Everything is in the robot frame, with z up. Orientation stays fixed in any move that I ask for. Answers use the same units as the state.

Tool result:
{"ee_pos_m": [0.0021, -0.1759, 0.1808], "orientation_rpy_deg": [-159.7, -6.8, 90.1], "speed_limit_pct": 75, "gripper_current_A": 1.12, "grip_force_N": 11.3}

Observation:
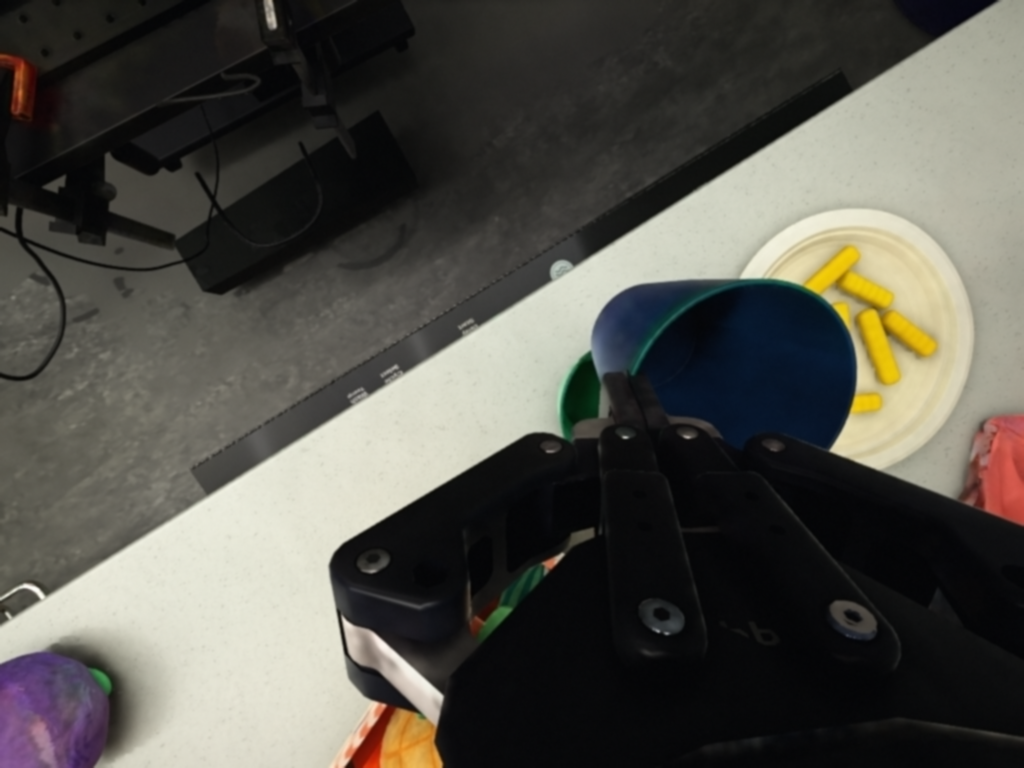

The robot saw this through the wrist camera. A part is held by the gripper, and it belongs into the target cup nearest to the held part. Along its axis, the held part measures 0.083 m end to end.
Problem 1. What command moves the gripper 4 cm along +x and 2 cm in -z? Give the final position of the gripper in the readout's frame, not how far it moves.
[0.0421, -0.1759, 0.1608]
